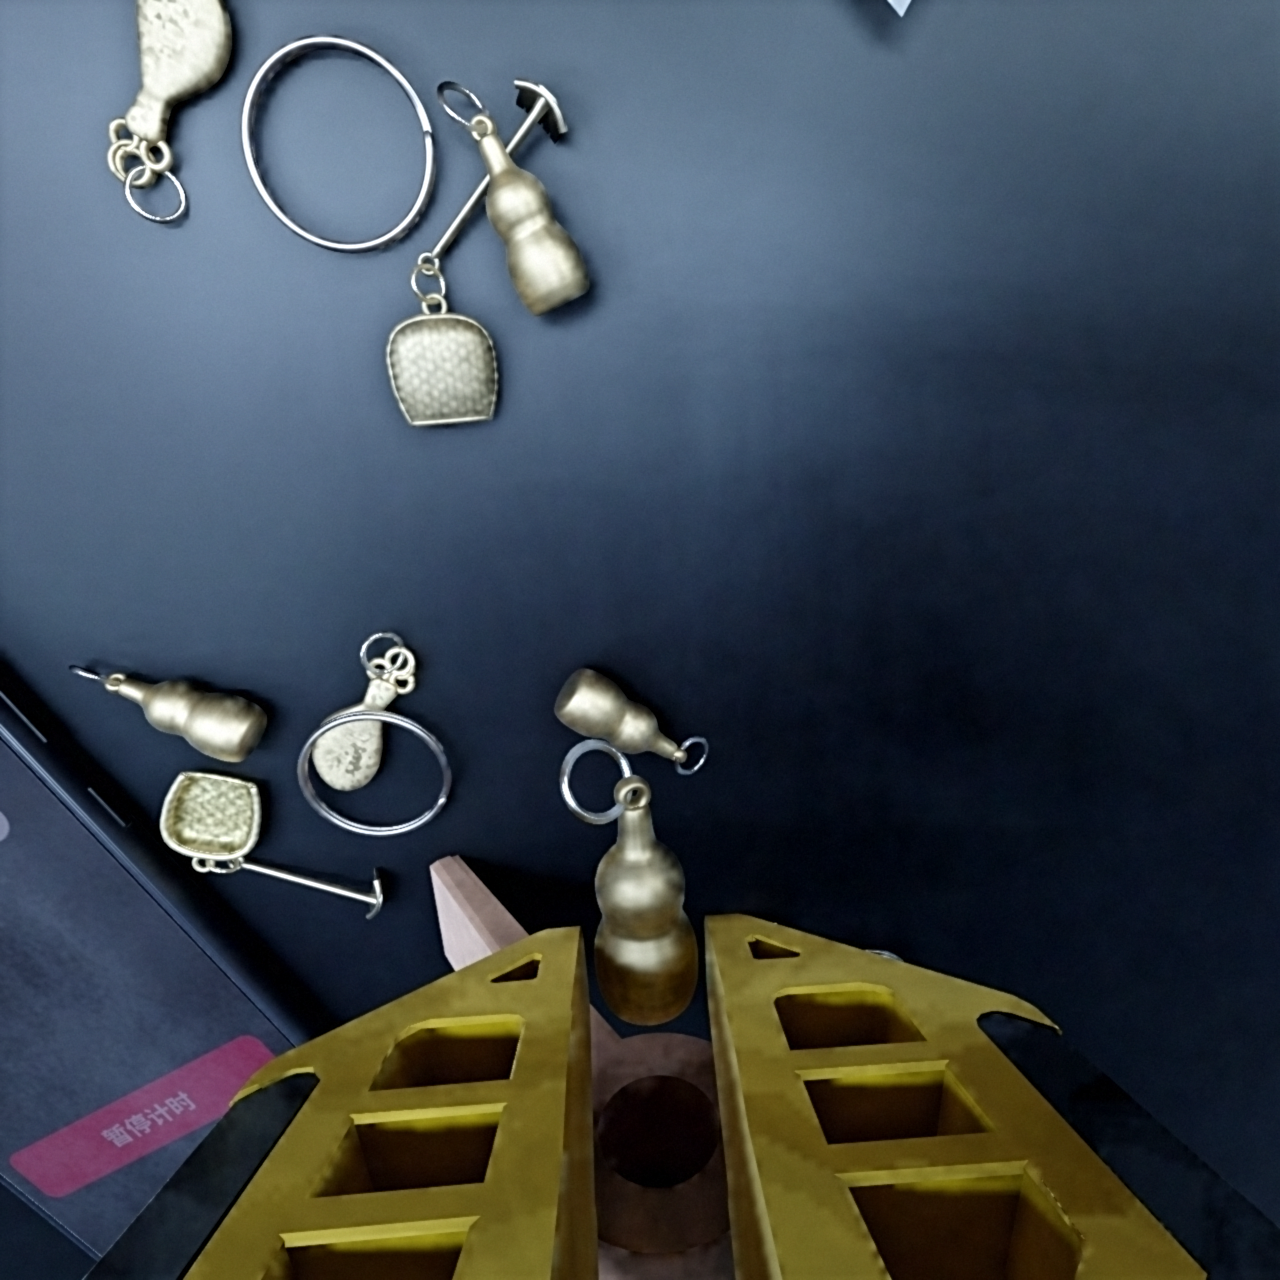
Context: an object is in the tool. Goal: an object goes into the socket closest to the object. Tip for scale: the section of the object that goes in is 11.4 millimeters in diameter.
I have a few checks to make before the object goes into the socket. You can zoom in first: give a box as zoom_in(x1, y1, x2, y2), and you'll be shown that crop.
zoom_in(300, 570, 1010, 1280)
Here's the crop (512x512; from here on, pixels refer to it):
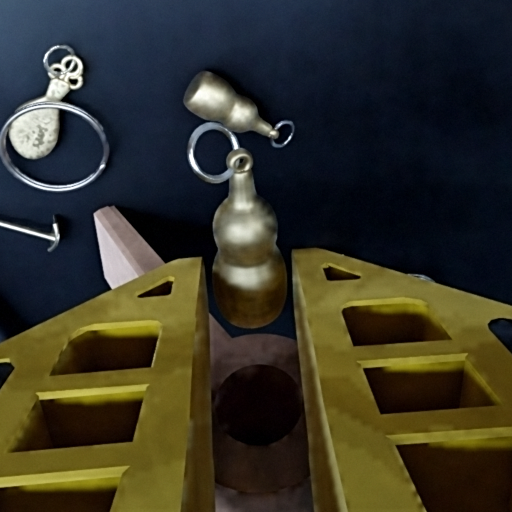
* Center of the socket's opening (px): (258, 401)
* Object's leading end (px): (251, 306)
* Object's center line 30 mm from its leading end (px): (237, 131)
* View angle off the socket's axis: 39.2 degrees
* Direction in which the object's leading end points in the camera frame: [0.07, 0.95, 0.30]
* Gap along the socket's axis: 23.1 mm
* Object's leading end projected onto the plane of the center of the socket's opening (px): (259, 415)
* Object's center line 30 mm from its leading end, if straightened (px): (239, 132)
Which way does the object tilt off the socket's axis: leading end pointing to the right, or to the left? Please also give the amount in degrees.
Right, 0.6 degrees
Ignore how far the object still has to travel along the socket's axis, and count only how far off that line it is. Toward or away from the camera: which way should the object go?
Away from the camera
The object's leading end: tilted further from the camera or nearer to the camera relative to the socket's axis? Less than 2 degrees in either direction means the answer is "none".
none
